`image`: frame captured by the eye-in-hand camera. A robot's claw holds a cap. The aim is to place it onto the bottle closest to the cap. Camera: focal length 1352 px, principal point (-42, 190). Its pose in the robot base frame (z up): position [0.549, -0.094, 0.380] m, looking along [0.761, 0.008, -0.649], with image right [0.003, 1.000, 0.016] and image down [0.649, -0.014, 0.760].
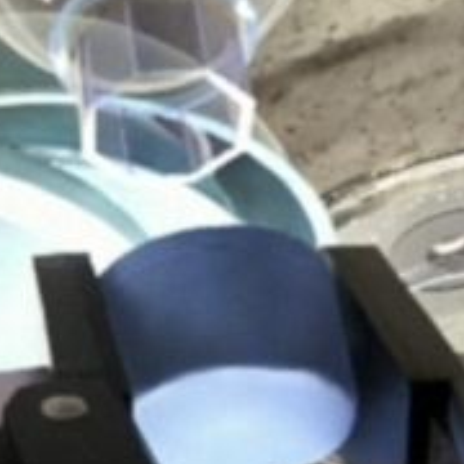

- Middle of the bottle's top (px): (166, 129)
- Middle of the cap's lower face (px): (208, 298)
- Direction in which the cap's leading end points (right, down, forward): [-0.02, -0.77, 0.63]
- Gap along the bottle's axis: 30.4 mm
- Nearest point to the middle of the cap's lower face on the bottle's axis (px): (195, 307)
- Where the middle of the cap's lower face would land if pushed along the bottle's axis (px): (178, 119)
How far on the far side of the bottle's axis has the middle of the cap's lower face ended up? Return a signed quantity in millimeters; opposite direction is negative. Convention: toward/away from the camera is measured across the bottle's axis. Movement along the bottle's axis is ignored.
-1.6
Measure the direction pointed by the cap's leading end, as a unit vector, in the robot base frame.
[-0.02, 0.00, -1.00]
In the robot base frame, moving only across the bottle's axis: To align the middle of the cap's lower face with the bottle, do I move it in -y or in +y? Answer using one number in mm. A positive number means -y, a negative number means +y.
1.3
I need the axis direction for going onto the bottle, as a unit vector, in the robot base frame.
[0.00, 0.00, -1.00]
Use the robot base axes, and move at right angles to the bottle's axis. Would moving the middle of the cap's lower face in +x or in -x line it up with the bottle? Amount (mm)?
+x, 2.0 mm
